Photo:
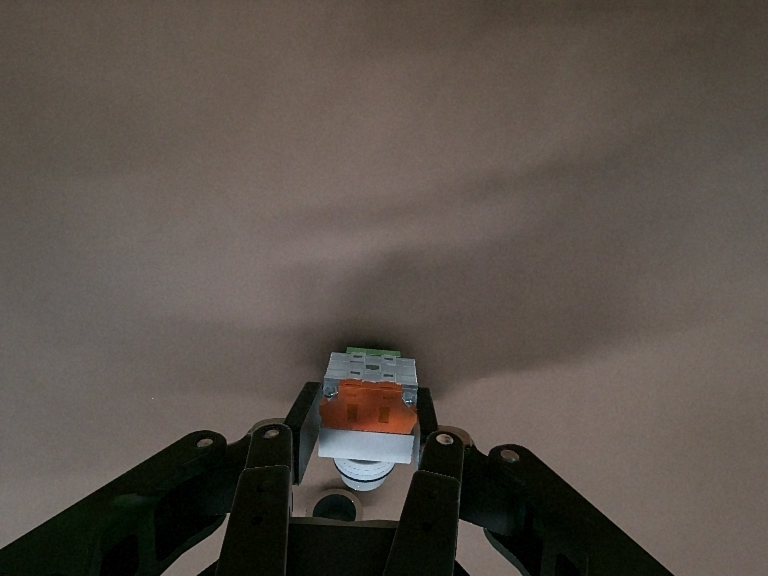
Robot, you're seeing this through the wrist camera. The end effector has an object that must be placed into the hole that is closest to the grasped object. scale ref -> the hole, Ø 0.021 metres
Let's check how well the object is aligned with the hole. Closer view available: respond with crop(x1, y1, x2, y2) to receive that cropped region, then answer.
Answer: crop(190, 266, 500, 576)
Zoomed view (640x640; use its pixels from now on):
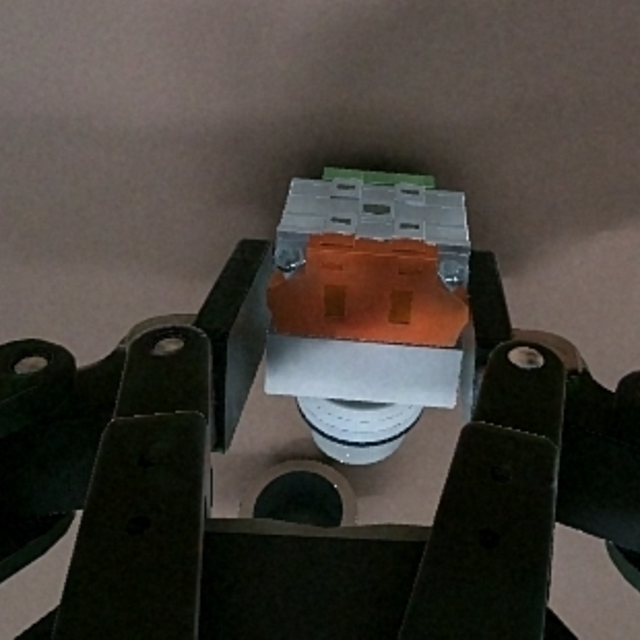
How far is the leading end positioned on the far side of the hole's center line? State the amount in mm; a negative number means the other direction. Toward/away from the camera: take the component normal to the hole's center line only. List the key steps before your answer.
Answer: Leading end at (358, 423), hole at (298, 511)
Gap along the axis ≈ 32.4 mm
Pushed straight in, it lands at (350, 526)
Its miss has a component of 14.9 px toward the camera
Scale that way ≈ 4.07 px/mm
Offset = 14.9 / 4.07 = 3.7 mm
So: -3.7
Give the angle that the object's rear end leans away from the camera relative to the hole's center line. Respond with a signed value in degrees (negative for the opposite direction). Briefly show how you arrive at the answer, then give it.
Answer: Leading end at (358, 423)
50 mm back along its center line: (374, 230)
If it were straight, that would be at (371, 231)
The difference has a component of 0.9 px away from the camera
At about 3.08 px/mm, that's 0.9 / 3.08 = 0.3 mm
Its rear end leans asin(0.3 / 50) = 0° that way
So: 0
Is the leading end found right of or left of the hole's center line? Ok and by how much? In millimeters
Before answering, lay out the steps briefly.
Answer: Leading end at (358, 423), hole at (298, 511)
Gap along the axis ≈ 32.4 mm
Pushed straight in, it lands at (350, 526)
Its miss has a component of 53.2 px right
Scale that way ≈ 4.25 px/mm
Offset = 53.2 / 4.25 = 12.5 mm
So: Right, 12.5 mm
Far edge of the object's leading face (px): (358, 385)
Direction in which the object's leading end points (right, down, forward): [-0.08, 0.93, 0.36]
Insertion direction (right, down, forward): [-0.07, 0.93, 0.36]
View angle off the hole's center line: 36 degrees
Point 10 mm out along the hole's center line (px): (299, 481)
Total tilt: 1 degree
